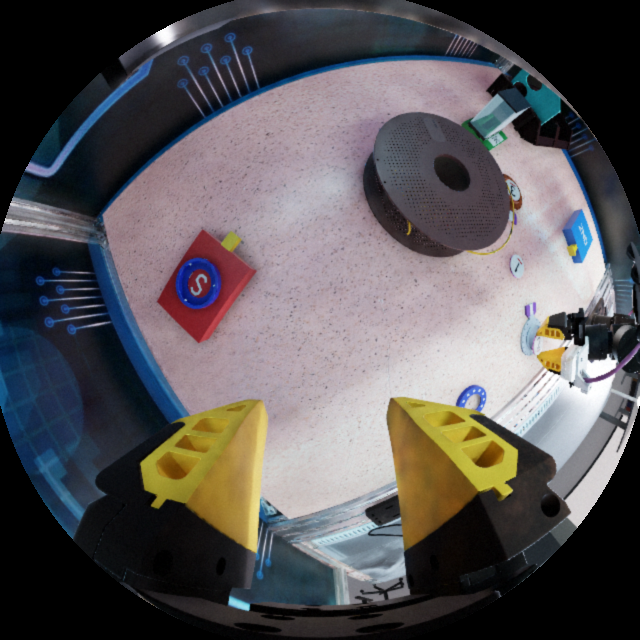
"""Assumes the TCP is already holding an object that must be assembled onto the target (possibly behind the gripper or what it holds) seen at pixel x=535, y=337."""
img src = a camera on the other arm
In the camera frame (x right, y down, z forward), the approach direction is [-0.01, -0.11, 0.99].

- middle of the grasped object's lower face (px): (537, 343)
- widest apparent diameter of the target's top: 26 px
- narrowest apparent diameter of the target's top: 13 px
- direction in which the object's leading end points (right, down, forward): [-0.11, -0.08, 0.99]

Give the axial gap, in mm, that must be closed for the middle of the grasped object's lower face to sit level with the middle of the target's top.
Hard to tell from this far: roughly 0 to 20 mm. A closer look would help.
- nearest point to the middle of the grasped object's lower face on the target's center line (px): (537, 338)

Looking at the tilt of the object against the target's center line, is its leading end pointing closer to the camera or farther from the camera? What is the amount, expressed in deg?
5 degrees closer

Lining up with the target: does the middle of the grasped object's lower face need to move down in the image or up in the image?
up

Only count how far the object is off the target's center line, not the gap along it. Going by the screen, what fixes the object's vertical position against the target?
Bring it higher

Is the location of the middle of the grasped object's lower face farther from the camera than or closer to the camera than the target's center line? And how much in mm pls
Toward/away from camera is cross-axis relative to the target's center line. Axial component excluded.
Unclear from this view: probably between 6.0 mm closer and 10.0 mm farther. A closer look or another angle would help.
